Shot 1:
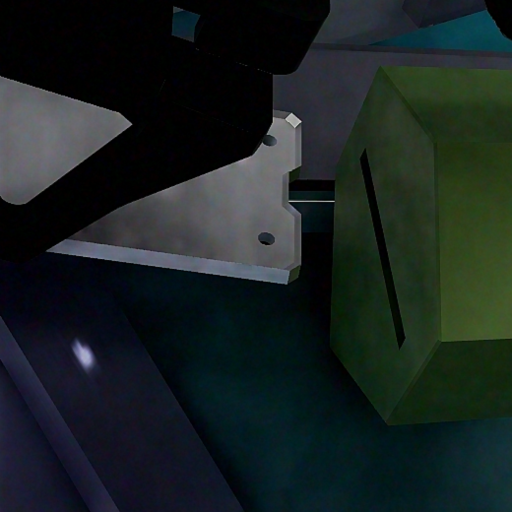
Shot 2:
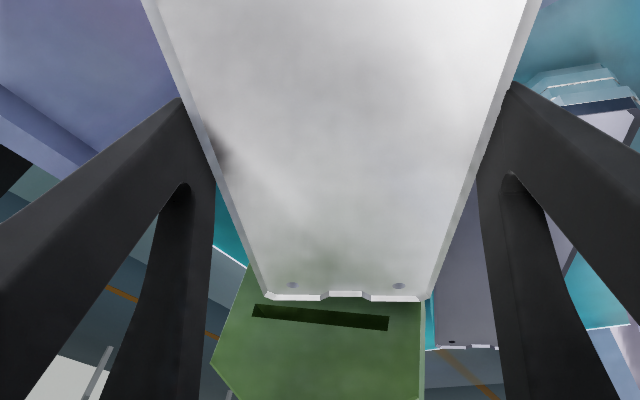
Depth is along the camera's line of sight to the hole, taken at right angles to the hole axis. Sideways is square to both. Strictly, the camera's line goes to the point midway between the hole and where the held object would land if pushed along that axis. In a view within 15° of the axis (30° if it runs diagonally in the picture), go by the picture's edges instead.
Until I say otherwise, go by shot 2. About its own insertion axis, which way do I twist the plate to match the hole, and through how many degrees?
Clockwise, through 10 degrees.
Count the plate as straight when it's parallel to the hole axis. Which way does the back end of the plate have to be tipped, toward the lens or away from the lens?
Away from the lens
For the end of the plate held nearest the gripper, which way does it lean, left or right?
right
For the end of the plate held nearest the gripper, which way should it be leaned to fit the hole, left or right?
left
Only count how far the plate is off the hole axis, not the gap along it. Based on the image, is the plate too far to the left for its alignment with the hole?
No
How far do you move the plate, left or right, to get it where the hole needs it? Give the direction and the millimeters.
12.2 mm left
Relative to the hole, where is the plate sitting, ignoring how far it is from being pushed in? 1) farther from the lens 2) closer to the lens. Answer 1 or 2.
2
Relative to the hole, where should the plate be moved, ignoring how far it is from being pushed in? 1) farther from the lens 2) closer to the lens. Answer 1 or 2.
1
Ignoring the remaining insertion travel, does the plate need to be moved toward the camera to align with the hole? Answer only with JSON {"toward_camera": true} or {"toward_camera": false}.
{"toward_camera": false}
